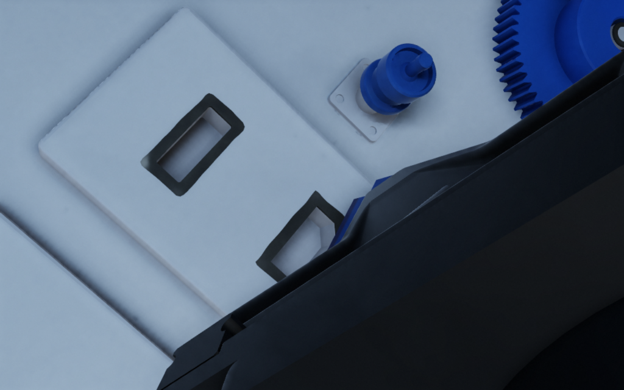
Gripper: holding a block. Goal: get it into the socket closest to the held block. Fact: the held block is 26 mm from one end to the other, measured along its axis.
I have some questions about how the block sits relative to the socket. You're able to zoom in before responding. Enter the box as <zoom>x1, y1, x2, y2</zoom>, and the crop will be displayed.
<zoom>210, 90, 460, 340</zoom>
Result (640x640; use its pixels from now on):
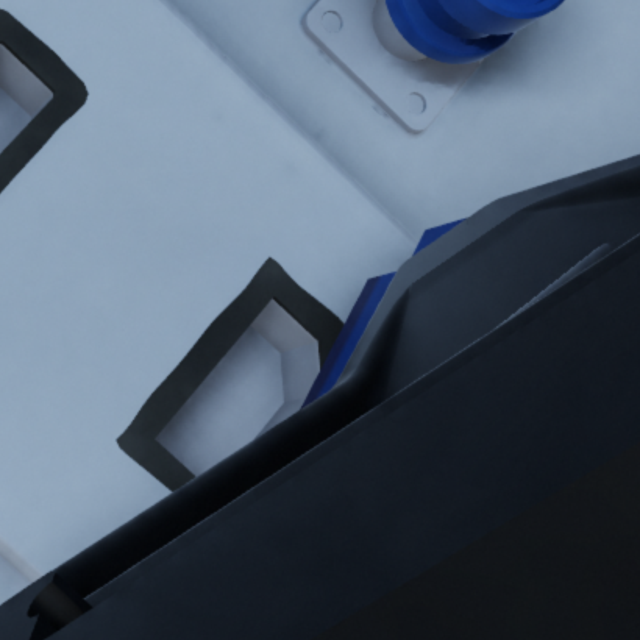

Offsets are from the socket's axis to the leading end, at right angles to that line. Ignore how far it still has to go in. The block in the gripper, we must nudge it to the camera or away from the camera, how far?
To the camera, 10 mm.

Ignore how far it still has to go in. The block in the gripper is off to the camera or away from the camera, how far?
Away from the camera, 10 mm.

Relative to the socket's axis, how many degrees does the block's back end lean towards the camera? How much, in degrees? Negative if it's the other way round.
-11

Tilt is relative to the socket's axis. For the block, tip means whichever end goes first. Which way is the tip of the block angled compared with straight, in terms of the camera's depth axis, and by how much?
Toward the camera, 11°

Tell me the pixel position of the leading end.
(361,371)

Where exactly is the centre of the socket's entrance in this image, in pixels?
(252,402)

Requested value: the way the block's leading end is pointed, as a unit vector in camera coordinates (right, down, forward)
[-0.52, 0.16, 0.84]

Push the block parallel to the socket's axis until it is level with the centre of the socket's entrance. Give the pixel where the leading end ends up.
(345,375)
